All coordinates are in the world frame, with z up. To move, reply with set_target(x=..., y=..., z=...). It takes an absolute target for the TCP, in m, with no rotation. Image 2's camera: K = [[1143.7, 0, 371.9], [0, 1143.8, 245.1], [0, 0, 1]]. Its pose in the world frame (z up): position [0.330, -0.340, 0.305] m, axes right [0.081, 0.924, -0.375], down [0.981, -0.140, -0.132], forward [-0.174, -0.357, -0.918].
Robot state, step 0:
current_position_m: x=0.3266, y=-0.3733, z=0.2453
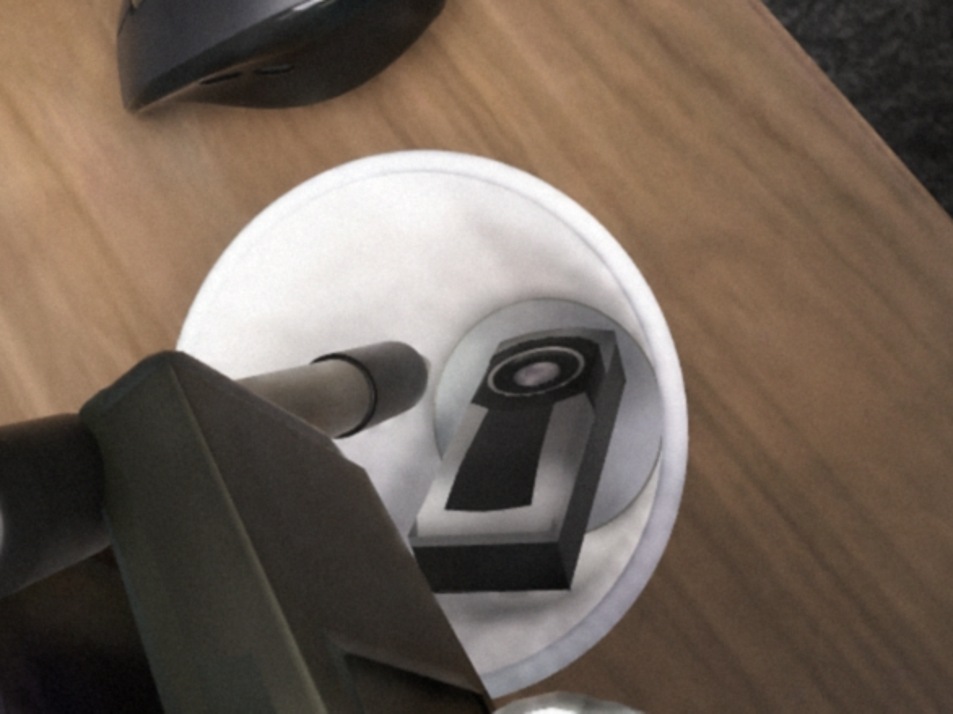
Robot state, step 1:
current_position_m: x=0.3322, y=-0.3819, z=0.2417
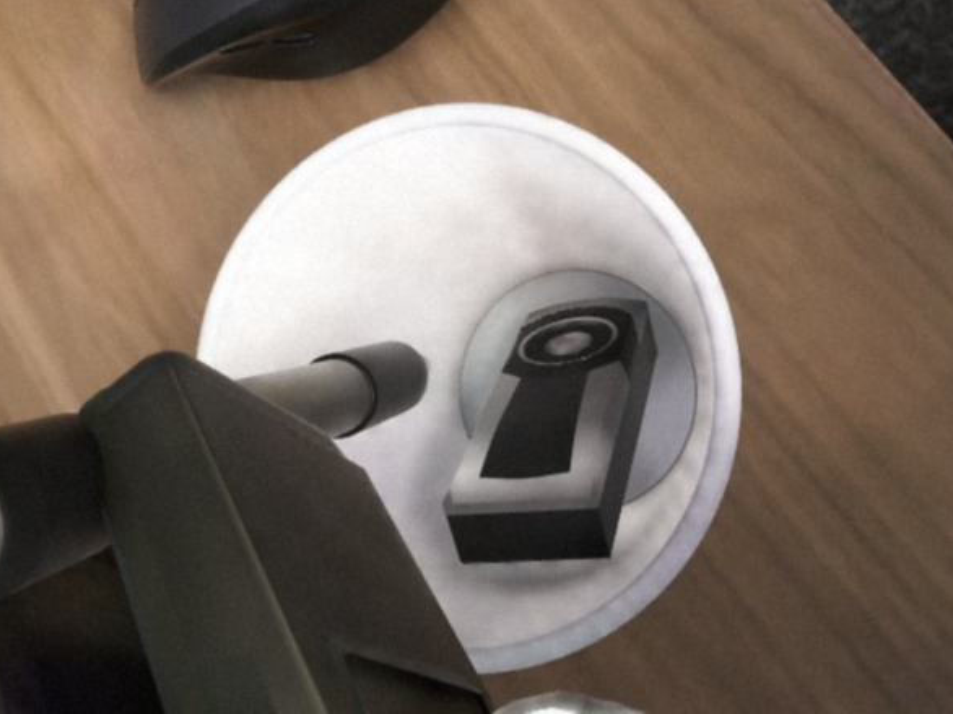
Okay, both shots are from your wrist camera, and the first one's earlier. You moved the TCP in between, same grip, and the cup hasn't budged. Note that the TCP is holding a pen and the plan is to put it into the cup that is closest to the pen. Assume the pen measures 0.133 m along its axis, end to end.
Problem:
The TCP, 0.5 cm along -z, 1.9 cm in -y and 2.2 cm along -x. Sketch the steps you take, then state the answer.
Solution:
Now at x=0.3322, y=-0.3819, z=0.2417
Move by x=-0.0220, y=-0.0190, z=-0.0050
x: 0.3322 - 0.0220 = 0.3102
y: -0.3819 - 0.0190 = -0.4009
z: 0.2417 - 0.0050 = 0.2367
Answer: set_target(x=0.3102, y=-0.4009, z=0.2367)
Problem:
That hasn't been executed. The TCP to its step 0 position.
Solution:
set_target(x=0.3266, y=-0.3733, z=0.2453)
